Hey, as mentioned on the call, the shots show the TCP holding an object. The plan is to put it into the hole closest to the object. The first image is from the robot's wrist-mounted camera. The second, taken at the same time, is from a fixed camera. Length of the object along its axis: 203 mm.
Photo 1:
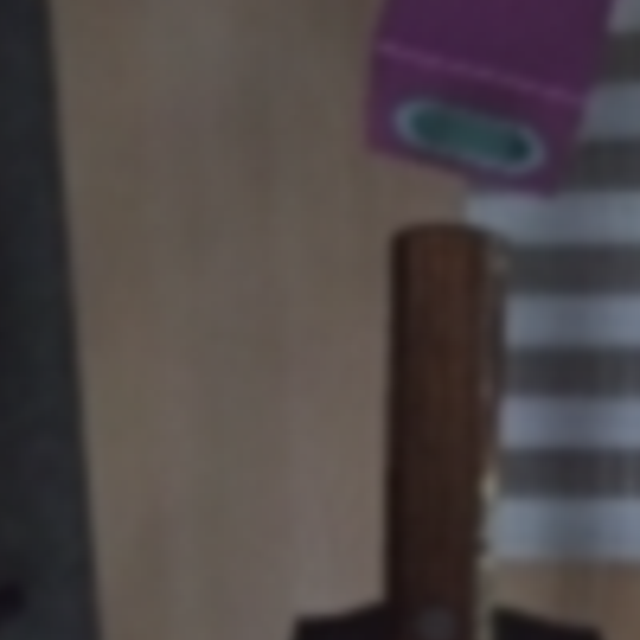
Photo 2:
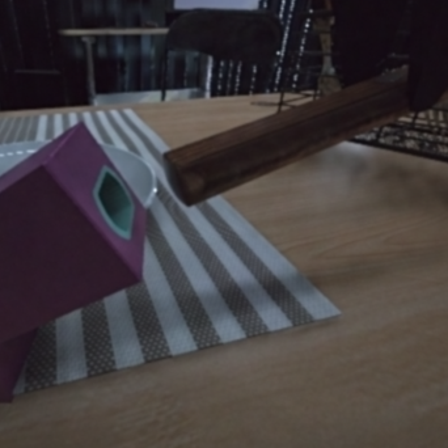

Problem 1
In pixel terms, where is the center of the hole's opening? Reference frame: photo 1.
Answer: (469, 137)
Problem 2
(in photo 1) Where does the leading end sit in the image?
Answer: (450, 224)
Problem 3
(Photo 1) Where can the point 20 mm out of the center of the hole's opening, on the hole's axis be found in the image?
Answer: (438, 245)
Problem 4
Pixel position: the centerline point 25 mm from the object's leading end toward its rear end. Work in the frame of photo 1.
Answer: (444, 379)
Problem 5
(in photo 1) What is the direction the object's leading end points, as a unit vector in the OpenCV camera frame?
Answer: [0.05, -0.99, 0.13]
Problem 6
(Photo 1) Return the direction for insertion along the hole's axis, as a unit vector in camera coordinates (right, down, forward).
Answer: [0.27, -0.89, 0.36]
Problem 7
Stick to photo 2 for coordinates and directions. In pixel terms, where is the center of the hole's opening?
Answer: (116, 200)
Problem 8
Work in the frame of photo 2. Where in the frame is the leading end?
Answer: (168, 181)
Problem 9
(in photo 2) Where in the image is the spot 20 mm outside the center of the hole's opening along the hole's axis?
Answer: (180, 164)
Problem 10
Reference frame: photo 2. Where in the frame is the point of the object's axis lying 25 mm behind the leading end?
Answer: (255, 148)
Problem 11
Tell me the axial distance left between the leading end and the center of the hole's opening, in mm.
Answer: 14.7
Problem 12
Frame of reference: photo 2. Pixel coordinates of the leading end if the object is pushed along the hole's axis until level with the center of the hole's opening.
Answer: (122, 206)
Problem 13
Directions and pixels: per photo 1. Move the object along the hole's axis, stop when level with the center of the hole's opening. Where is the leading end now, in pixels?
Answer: (473, 146)
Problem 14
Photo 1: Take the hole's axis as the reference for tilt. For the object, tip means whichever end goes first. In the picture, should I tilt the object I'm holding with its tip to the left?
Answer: No
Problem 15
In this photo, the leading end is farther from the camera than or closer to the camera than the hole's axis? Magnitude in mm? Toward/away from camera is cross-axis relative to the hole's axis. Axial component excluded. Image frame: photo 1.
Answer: 2.9 mm farther
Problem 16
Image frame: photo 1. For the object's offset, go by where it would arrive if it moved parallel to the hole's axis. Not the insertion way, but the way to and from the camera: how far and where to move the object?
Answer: 2.9 mm closer to the camera
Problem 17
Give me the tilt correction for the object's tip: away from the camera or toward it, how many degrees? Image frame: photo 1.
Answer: Away from the camera, 14°
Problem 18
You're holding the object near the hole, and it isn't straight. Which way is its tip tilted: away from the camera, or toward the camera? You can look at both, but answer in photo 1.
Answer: toward
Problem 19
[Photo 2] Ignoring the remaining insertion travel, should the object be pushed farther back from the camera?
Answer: No.
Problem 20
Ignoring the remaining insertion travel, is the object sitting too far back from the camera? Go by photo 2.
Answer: Yes.
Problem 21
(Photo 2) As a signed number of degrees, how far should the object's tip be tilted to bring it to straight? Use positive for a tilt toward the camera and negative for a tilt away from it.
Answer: -18°
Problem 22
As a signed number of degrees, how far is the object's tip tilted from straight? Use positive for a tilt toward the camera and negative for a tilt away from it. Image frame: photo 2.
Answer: +18°
